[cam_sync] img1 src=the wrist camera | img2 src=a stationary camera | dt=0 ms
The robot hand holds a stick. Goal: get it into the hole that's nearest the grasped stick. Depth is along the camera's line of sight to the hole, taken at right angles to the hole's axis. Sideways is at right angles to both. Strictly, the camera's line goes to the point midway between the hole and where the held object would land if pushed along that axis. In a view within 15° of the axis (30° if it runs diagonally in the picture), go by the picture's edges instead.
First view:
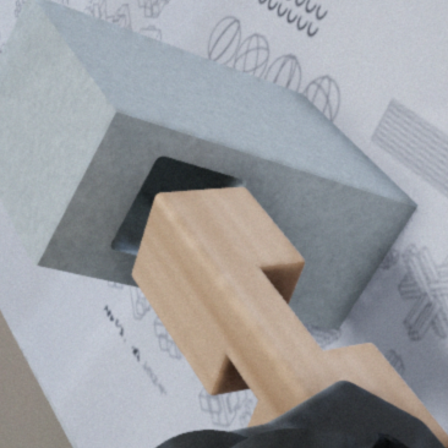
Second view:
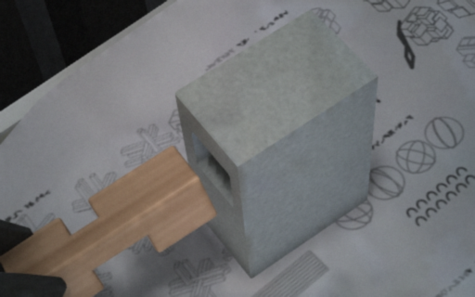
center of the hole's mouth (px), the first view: [179, 214]
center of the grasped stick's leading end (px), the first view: [187, 229]
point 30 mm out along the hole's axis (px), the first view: [249, 313]
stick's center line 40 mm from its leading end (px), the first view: [303, 389]
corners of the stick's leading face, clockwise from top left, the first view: [153, 190], [246, 183], [217, 265], [128, 275]
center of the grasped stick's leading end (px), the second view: [195, 179]
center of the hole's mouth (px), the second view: [212, 169]
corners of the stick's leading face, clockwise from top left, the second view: [172, 142], [199, 177], [219, 216], [192, 181]
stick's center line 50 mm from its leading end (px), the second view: [54, 269]
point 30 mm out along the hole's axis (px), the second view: [130, 222]
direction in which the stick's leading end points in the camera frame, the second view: [0.83, -0.53, 0.14]
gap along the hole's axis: 6.5 mm
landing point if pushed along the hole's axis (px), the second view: [213, 168]
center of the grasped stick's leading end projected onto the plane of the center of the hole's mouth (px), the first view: [173, 210]
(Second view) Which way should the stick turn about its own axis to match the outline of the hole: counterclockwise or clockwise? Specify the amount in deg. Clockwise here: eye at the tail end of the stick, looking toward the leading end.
clockwise, 16°
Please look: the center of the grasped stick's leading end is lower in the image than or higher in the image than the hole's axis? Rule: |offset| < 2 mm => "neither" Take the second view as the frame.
neither
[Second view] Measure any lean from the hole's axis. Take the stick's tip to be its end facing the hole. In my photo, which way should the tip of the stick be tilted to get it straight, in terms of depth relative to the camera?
Away from the camera
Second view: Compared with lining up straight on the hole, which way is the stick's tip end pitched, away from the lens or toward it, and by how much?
Toward the lens, 7°
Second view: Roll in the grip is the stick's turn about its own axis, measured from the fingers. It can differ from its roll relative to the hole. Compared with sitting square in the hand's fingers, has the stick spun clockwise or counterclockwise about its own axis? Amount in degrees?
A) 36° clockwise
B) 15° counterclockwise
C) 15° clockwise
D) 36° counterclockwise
B
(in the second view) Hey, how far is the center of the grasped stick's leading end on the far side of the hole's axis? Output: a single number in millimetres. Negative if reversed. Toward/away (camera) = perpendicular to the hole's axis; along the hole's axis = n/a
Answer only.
-1.7
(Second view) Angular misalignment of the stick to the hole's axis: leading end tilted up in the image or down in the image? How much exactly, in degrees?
0°
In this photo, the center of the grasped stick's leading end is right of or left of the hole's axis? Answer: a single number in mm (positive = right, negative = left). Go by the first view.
-0.4
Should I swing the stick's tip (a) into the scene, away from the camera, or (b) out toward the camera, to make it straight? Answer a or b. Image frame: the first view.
a
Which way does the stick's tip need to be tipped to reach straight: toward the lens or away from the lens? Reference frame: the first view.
Away from the lens, by 7°.
